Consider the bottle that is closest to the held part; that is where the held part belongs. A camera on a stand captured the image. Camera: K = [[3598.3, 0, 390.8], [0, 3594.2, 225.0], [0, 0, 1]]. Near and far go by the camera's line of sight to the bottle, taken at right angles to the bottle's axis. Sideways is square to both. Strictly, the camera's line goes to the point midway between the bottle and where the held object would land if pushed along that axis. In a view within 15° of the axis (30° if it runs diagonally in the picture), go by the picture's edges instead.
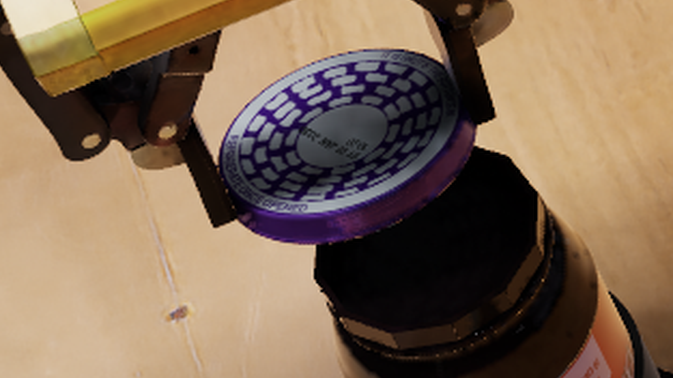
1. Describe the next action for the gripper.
Tilt the held part's rear end 5 deg to the left and 10 deg toward the viewer, pivoting on its bottom. Shift the held part 7.8 mm to the right and 25.2 mm toward the viewer. Then guide it straight on.
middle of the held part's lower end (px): (350, 156)
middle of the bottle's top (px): (425, 235)
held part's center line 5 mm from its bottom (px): (344, 141)
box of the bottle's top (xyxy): [313, 141, 538, 332]
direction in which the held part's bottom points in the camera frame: [0.28, 0.74, 0.61]
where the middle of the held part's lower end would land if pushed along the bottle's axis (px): (364, 183)
